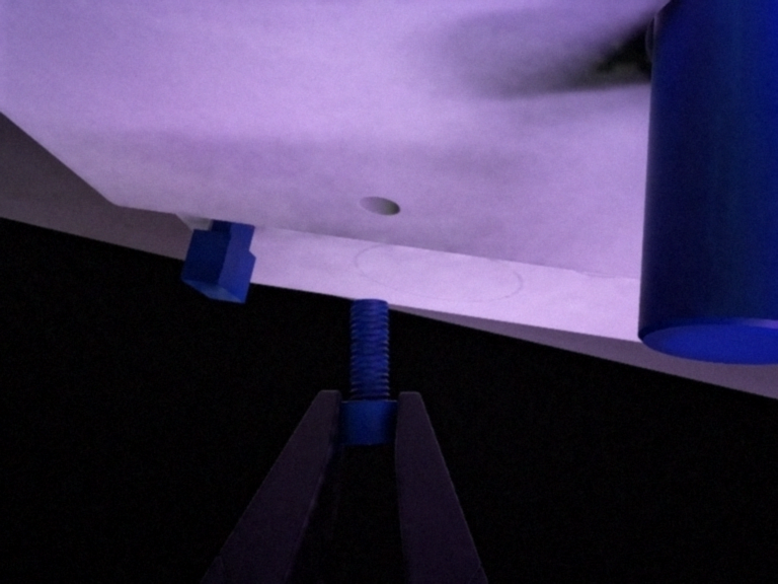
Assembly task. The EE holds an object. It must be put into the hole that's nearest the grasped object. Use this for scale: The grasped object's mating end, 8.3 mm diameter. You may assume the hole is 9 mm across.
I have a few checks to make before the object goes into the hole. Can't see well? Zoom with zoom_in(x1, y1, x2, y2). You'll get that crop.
zoom_in(170, 130, 550, 510)
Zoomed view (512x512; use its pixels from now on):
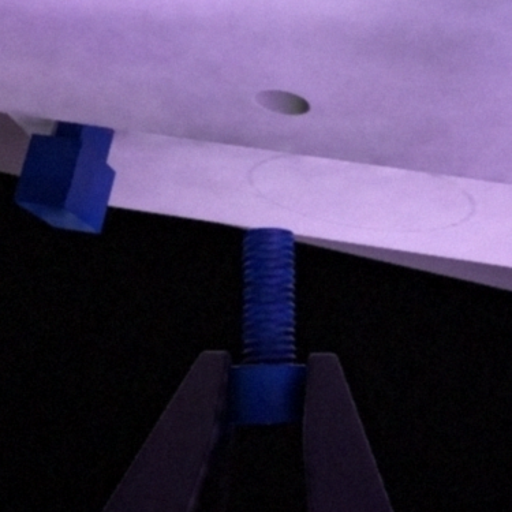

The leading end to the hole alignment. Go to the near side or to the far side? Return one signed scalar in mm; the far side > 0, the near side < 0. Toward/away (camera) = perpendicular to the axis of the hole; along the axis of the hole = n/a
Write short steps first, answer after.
Leading end at (268, 233), hole at (281, 103)
Gap along the axis ≈ 21.7 mm
Pushed straight in, it lands at (292, 106)
Its miss has a component of 0.4 px to the far side
Scale that way ≈ 2.53 px/mm
Offset = 0.4 / 2.53 = 0.2 mm
Answer: -0.2

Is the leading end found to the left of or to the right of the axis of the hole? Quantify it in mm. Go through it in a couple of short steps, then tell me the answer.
Leading end at (268, 233), hole at (281, 103)
Gap along the axis ≈ 21.7 mm
Pushed straight in, it lands at (292, 106)
Its miss has a component of 11.3 px right
Scale that way ≈ 6.18 px/mm
Offset = 11.3 / 6.18 = 1.8 mm
Answer: 1.8 mm right

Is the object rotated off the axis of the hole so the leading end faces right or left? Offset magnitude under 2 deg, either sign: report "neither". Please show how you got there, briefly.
Leading end at (268, 233)
20 mm back along its center line: (270, 365)
If it were straight, that would be at (244, 363)
The difference has a component of 26.2 px right
At about 6.78 px/mm, that's 26.2 / 6.78 = 3.9 mm
Its tail end leans asin(3.9 / 20) = 11° that way, so its leading end points left
Answer: Left
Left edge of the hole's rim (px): (254, 98)
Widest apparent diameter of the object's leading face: 53 px
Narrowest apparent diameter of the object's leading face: 13 px
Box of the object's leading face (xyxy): [242, 227, 294, 240]
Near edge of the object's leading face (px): (270, 227)
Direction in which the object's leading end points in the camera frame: [-0.02, -0.97, 0.26]
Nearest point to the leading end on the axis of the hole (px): (256, 231)
